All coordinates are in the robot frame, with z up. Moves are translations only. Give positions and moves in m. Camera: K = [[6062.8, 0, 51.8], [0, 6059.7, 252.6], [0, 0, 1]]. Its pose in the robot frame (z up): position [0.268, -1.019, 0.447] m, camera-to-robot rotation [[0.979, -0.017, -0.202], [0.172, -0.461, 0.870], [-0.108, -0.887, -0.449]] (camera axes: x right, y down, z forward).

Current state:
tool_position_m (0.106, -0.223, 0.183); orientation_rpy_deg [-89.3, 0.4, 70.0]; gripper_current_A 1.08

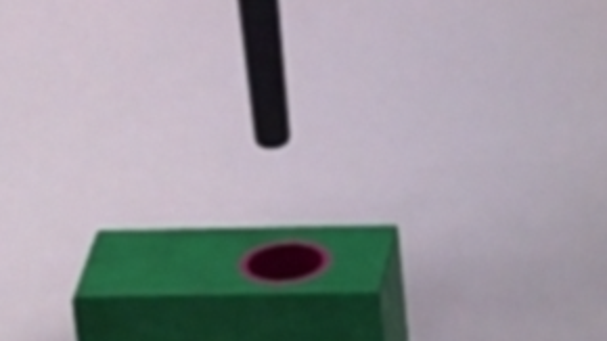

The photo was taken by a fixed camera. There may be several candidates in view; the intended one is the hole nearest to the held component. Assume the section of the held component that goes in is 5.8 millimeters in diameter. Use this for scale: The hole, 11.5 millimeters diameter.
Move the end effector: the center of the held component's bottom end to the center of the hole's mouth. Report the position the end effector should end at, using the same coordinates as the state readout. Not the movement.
(0.105, -0.218, 0.161)
